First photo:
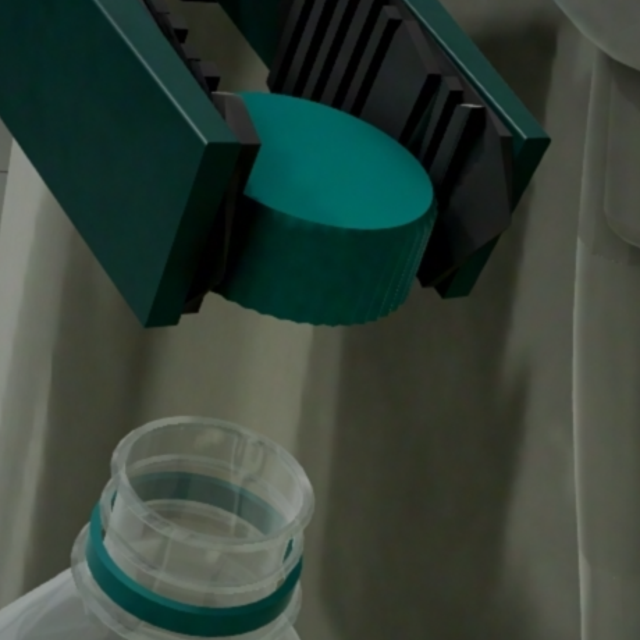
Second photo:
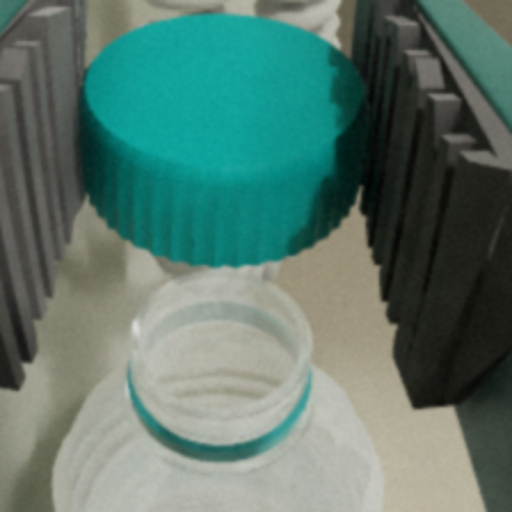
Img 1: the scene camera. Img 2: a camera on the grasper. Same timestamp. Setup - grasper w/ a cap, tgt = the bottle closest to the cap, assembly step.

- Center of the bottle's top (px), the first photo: (215,476)
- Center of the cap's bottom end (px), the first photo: (283,245)
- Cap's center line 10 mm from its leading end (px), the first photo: (306,172)
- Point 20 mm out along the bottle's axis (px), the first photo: (250,353)
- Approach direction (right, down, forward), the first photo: [-0.27, 0.77, 0.58]
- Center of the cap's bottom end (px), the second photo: (221,164)
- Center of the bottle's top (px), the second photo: (219,336)
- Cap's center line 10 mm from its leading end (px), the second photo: (223,93)
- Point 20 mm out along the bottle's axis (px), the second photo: (220,255)
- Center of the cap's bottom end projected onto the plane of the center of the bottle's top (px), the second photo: (219,333)
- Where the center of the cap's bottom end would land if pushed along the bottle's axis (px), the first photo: (218,478)
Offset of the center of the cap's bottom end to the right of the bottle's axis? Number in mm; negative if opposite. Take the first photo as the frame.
0
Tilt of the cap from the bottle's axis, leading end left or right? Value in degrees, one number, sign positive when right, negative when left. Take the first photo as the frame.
-1
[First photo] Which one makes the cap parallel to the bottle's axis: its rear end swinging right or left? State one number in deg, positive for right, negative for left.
-1
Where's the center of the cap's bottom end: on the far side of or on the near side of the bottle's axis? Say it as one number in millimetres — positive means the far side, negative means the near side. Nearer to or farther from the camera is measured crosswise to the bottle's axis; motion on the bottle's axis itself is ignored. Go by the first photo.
0
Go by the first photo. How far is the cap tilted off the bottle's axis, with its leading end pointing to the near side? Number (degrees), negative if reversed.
-3
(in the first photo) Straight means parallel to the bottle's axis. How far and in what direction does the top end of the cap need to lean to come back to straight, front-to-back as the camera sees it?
3° away from the camera
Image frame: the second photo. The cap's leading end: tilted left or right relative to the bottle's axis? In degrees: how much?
1° left
